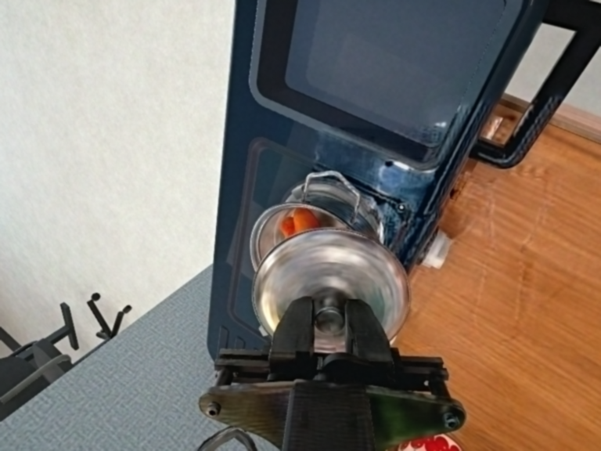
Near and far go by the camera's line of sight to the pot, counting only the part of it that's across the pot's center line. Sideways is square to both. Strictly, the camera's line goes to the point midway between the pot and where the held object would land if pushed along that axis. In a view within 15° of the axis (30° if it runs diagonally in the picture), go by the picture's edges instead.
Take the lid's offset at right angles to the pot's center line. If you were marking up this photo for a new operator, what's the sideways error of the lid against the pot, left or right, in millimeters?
Right, 21.8 mm
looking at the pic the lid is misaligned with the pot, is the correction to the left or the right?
to the left
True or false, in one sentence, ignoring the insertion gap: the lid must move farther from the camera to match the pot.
True, it must move farther from the camera.
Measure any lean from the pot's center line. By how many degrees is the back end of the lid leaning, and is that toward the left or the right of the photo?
17°, toward the right.
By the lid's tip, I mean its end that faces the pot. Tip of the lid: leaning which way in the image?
Left
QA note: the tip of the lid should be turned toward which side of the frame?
Right
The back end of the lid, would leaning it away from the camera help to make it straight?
Yes
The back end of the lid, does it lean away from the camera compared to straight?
No
